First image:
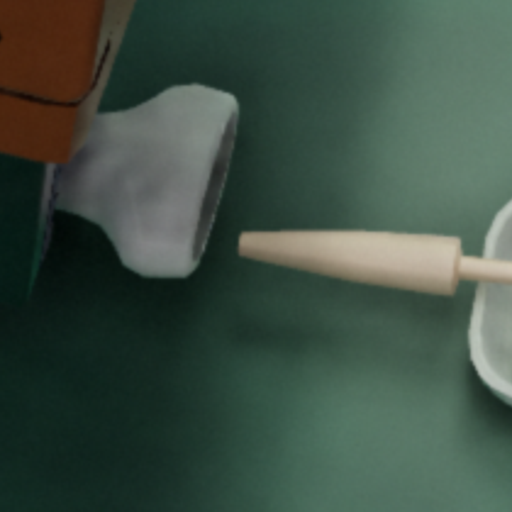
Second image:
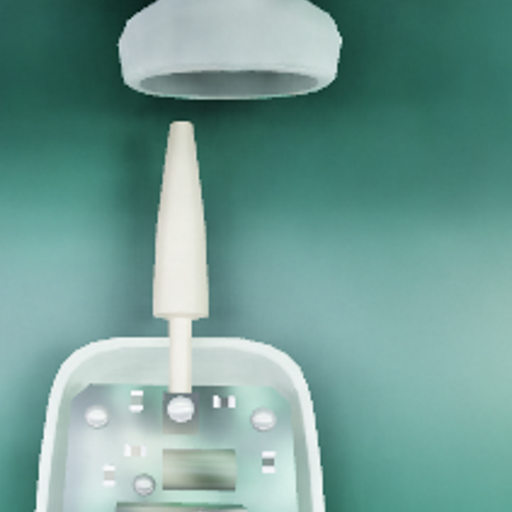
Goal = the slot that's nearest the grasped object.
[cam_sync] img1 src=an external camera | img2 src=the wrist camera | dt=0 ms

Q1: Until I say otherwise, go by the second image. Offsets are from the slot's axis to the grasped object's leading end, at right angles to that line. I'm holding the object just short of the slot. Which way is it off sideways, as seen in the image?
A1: Left.

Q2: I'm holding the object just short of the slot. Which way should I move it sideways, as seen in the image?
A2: Right.

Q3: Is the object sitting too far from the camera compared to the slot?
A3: Yes

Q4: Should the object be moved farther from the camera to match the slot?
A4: No

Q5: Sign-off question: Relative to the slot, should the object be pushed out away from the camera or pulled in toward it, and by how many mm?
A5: In toward the camera, 2.5 mm

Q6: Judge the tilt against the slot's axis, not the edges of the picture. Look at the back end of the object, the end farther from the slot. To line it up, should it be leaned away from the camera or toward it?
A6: Away

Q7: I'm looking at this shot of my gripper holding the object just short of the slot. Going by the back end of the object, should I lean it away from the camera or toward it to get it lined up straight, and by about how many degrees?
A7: Away from the camera, 5°
